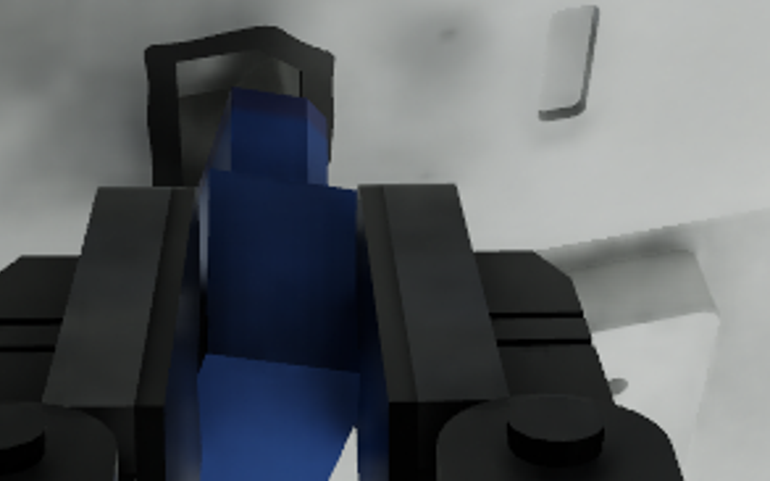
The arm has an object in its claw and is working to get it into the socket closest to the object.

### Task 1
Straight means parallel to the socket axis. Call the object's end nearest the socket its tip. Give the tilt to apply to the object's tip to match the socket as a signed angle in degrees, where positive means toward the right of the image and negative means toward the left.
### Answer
-11.2°
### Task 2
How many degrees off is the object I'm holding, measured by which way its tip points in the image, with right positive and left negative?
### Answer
11.2°
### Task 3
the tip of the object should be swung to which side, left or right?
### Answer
left
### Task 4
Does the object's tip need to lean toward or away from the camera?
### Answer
It needs to lean toward the camera.
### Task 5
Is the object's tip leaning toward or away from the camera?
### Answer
It's leaning away from the camera.
